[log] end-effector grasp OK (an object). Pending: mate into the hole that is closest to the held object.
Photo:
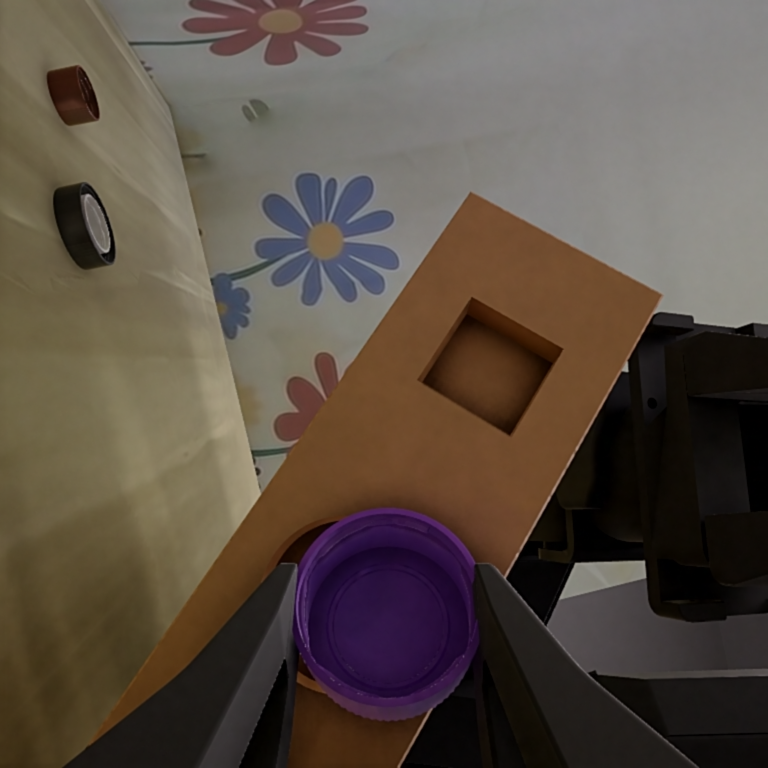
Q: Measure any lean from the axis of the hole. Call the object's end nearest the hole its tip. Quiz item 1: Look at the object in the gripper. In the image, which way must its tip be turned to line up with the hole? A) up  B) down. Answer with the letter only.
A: A
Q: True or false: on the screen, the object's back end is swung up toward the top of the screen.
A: True
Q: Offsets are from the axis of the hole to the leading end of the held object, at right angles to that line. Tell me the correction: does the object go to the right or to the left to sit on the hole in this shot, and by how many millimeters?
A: To the left, 9 millimeters
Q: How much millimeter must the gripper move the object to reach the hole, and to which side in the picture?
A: 9 mm to the left
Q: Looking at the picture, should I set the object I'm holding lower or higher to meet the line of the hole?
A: higher
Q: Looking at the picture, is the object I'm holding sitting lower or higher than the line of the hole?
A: lower
